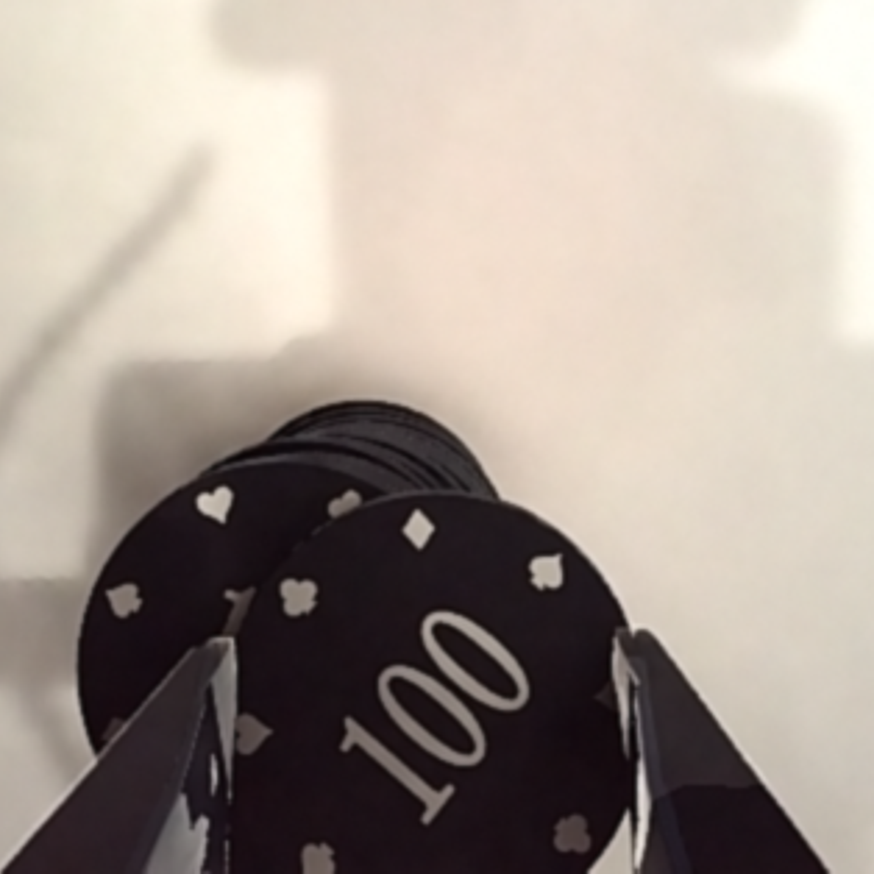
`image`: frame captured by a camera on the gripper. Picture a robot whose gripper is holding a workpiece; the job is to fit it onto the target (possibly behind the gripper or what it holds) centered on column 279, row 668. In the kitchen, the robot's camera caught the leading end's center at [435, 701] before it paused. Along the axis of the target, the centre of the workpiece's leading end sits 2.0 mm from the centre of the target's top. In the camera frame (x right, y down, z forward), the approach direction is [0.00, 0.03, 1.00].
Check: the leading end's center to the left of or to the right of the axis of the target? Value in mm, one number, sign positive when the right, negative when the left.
15
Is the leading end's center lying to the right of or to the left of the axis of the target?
Right
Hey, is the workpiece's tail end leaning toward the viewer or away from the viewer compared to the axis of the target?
Toward
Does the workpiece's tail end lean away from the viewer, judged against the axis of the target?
No
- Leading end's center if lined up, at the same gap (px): [274, 677]
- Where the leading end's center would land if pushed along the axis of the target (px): [437, 692]
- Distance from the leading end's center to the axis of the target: 15 mm
